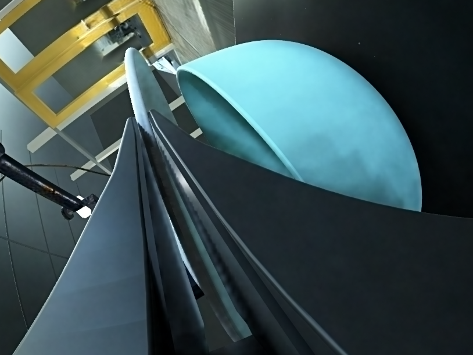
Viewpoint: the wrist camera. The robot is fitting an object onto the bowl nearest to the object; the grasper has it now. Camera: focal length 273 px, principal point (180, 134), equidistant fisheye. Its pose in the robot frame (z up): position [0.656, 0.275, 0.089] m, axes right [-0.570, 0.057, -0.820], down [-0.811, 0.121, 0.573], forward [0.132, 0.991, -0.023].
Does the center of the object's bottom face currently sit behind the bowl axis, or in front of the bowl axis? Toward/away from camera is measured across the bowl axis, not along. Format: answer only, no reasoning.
Behind

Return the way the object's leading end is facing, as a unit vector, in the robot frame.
[-0.22, -0.04, -0.97]

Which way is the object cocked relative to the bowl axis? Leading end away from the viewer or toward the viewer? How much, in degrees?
0°

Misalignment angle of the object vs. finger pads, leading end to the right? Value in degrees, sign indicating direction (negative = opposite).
81

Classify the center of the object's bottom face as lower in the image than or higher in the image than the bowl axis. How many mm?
Higher, 24.7 mm

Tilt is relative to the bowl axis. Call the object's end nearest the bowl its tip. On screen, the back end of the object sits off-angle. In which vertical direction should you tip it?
Down

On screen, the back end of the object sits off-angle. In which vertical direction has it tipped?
Up

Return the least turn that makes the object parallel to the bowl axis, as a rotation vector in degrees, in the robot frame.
[3, -13, 0]

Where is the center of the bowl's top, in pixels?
(262, 200)

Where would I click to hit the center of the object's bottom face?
(200, 194)

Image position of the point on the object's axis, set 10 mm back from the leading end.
(185, 200)

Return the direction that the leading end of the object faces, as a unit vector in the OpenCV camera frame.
[0.92, -0.38, -0.05]

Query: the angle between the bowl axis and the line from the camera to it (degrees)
83°

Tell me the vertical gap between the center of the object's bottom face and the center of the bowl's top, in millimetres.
27.6 mm

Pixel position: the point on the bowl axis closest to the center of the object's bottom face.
(222, 229)
